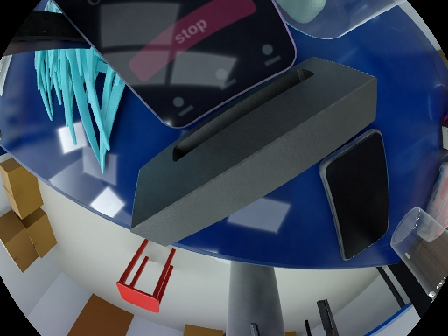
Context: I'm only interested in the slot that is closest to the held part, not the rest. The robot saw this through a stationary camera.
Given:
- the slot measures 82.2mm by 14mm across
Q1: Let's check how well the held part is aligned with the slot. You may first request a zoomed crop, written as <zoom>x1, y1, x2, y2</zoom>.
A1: <zoom>130, 0, 400, 270</zoom>
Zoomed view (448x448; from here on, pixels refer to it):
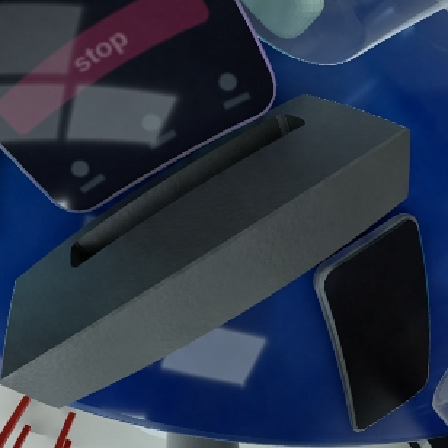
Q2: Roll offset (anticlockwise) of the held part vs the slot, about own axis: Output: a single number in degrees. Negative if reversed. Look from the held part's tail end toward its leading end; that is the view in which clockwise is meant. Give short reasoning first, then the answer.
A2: Across its leading end, its midline runs from (87, 211) to (267, 110)
Matched to the slot, that would run from (87, 217) to (260, 107)
So it's rolled about 8° clockwise
Answer: -8
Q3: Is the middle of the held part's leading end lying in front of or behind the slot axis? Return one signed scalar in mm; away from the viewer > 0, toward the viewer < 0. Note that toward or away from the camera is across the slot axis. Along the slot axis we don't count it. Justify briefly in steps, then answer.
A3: Leading end at (174, 157), slot at (184, 180)
Gap along the axis ≈ 3.5 mm
Pushed straight in, it lands at (179, 166)
Its miss has a component of 14.4 px away from the viewer
Scale that way ≈ 1.47 px/mm
Offset = 14.4 / 1.47 = 9.8 mm
Answer: 9.8
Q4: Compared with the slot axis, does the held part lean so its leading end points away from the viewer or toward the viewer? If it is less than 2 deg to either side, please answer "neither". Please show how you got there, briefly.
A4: If it were straight, the held part would be seen about 67° from end-on
It's seen about 68° from end-on
Its tail end leans 68 - 67 = 1° away from the viewer, so its leading end points toward the viewer
Answer: neither
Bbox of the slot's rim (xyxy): [70, 112, 310, 271]
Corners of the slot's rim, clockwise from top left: (70, 245), (282, 112), (310, 121), (70, 271)
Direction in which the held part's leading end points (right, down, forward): [0.51, 0.57, 0.64]
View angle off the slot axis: 62 deg
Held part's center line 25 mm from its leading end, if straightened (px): (130, 89)
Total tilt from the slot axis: 1 deg
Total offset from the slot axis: 9.8 mm
